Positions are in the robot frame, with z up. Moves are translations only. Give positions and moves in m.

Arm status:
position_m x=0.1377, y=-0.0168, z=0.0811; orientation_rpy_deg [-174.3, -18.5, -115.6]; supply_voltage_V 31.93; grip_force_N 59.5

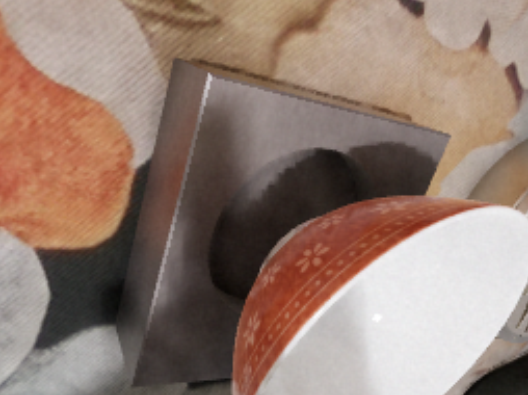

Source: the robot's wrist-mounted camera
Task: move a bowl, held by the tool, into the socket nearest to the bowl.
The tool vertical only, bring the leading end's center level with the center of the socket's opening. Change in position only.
x=0.0000, y=0.0000, z=-0.0046

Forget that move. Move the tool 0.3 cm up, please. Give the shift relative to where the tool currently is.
x=0.0000, y=0.0000, z=0.0030
